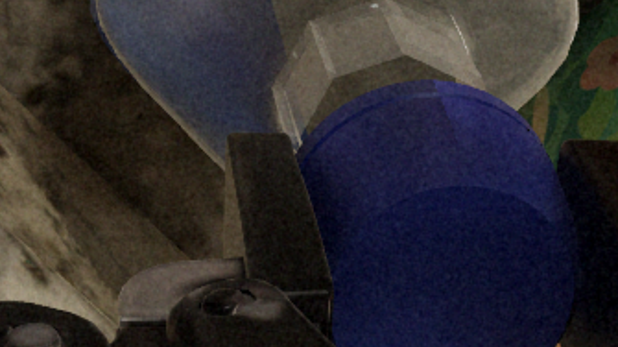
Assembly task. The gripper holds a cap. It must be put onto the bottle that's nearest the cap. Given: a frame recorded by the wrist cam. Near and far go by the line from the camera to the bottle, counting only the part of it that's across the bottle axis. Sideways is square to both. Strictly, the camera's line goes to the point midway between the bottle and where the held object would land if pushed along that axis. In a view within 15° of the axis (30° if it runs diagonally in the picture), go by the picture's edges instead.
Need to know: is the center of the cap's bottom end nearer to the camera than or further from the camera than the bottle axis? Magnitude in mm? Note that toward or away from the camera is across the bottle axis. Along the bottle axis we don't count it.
Further, 4 mm
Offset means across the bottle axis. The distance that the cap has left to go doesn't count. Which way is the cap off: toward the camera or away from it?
Away from the camera, 4 mm.
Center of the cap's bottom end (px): (414, 205)
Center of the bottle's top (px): (394, 145)
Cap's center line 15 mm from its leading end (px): (440, 267)
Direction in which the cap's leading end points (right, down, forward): [-0.03, -0.35, 0.94]
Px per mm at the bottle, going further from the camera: 7.6
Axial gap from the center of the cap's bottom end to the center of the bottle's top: 9 mm
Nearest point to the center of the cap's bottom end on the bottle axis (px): (407, 177)
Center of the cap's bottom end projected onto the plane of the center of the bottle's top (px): (401, 172)
